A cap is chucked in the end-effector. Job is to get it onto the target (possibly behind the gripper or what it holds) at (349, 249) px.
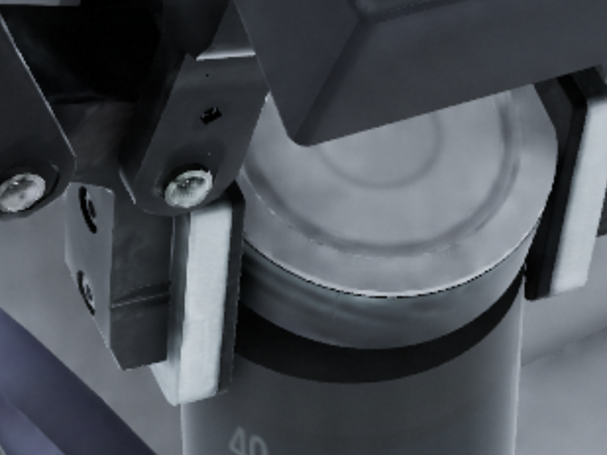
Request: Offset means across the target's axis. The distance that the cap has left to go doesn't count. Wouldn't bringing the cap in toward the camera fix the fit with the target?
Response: Yes

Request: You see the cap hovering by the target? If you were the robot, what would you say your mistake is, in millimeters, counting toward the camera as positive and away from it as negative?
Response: -1.3 mm

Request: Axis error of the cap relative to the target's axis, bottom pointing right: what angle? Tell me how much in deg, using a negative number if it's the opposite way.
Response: -8

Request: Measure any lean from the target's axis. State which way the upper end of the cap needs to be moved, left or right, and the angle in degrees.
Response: Left, 8 degrees

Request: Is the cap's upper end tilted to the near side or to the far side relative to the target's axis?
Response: near side

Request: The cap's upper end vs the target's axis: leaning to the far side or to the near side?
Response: near side
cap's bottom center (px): (359, 189)
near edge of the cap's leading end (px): (352, 348)
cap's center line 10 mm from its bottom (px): (372, 143)
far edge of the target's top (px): (350, 123)
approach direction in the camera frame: [-0.02, 0.66, 0.75]
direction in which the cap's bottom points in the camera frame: [-0.16, 0.46, 0.87]
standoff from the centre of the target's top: 8.6 mm
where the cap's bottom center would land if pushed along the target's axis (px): (359, 241)
